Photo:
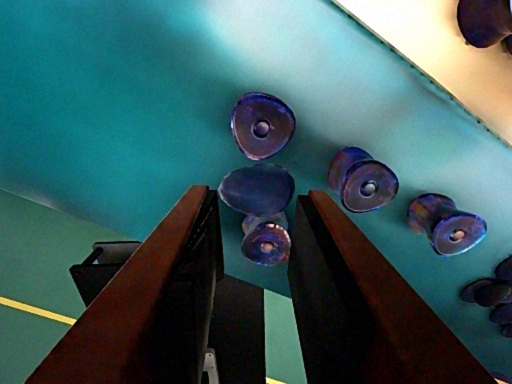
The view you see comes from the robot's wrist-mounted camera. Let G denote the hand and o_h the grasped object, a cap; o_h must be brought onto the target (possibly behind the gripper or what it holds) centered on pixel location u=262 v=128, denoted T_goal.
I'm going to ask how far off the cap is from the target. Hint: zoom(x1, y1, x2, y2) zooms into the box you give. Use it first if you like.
zoom(160, 40, 370, 250)
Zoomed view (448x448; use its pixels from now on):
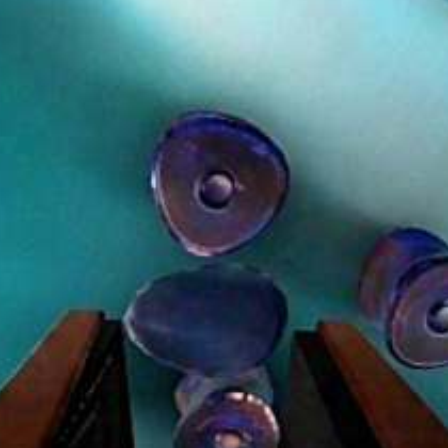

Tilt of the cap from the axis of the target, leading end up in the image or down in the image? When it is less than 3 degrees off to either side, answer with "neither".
up

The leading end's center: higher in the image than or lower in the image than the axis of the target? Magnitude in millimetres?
lower, 11 mm

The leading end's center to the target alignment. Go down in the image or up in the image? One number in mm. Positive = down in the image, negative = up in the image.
-11

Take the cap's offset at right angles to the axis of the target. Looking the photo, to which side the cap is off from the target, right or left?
Left

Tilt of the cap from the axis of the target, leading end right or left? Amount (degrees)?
0 degrees

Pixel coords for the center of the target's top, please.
[217, 189]

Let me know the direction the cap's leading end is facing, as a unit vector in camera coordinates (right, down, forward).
[0.00, -0.73, 0.69]

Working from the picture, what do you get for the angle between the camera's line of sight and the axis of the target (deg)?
10 degrees

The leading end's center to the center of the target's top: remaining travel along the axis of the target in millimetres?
Hard to tell from nearly end-on: roughly 21 to 32 mm. A look from the side would settle it.

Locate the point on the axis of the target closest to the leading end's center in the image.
[224, 234]

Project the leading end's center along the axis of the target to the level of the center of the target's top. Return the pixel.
[207, 254]

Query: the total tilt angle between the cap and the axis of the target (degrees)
22 degrees

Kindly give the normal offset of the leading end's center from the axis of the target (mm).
11 mm
